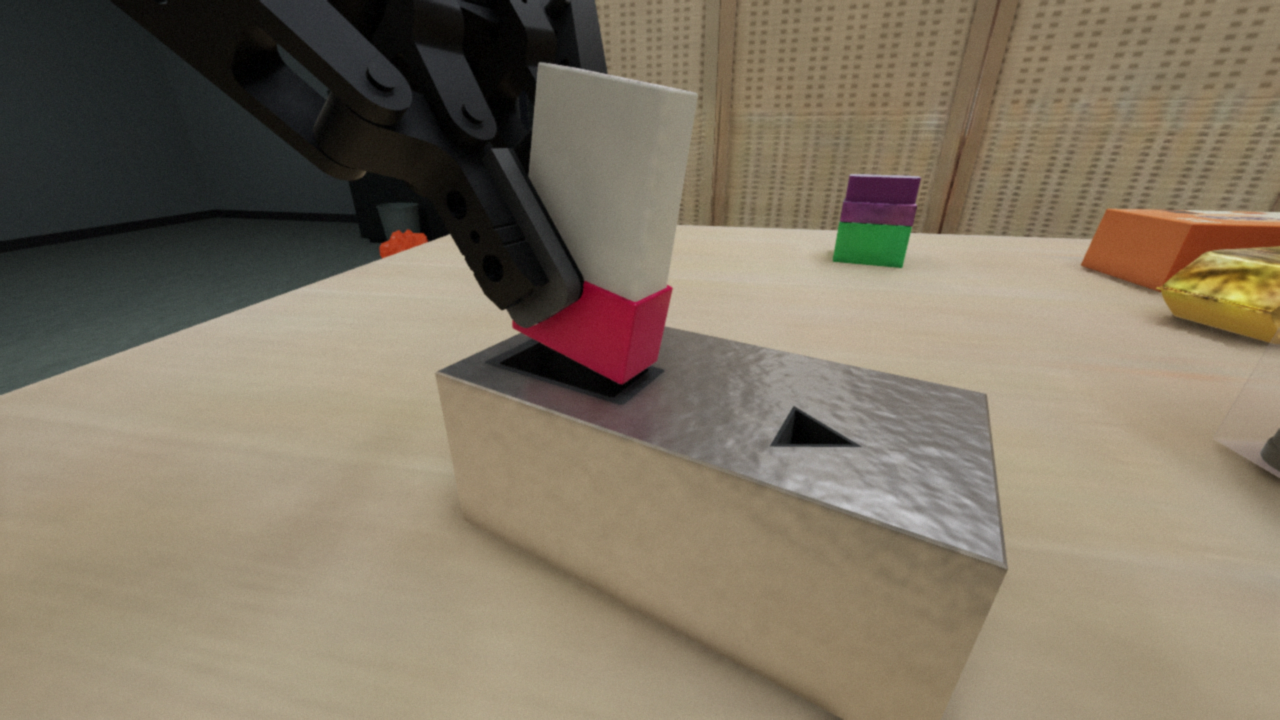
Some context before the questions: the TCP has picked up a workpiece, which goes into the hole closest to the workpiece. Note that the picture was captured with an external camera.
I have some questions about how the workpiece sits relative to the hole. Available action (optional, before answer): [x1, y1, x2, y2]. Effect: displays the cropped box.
[350, 0, 810, 460]
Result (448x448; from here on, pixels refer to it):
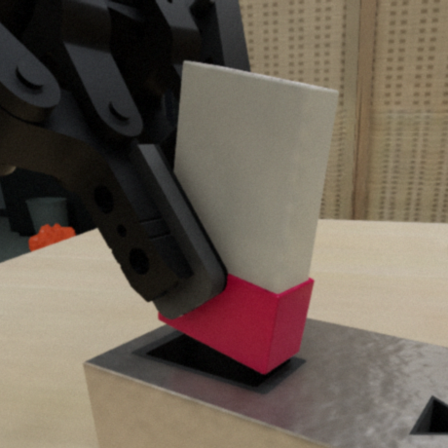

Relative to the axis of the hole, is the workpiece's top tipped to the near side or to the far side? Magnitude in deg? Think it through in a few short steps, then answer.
If it were straight, the workpiece would be seen about 67° from end-on
It's seen about 60° from end-on
Its top leans 67 - 60 = 7° to the near side, so its lower end points to the far side
Answer: 7° to the near side

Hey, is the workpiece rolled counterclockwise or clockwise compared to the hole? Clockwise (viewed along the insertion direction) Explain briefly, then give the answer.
Across its lower end, its midline runs from (178, 310) to (283, 363)
Matched to the hole, that would run from (176, 311) to (285, 361)
So it's rolled about 3° clockwise
Answer: clockwise

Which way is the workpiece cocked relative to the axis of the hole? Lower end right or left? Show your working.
Lower end at (227, 335)
50 mm back along its center line: (250, 149)
If it were straight, that would be at (218, 144)
The difference has a component of 31.0 px right
At about 4.25 px/mm, that's 31.0 / 4.25 = 7.3 mm
Its top leans asin(7.3 / 50) = 8° that way, so its lower end points left
Answer: left

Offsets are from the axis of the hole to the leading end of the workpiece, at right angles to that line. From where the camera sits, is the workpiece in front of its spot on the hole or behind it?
in front

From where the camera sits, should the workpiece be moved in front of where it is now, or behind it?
behind

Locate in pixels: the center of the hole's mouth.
(217, 356)

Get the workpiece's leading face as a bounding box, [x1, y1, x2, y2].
[156, 302, 300, 375]

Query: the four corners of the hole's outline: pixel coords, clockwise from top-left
(144, 353), (186, 332), (292, 359), (256, 387)

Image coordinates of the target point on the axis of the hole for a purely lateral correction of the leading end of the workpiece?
(215, 332)

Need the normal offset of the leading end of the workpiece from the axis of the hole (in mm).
4.1
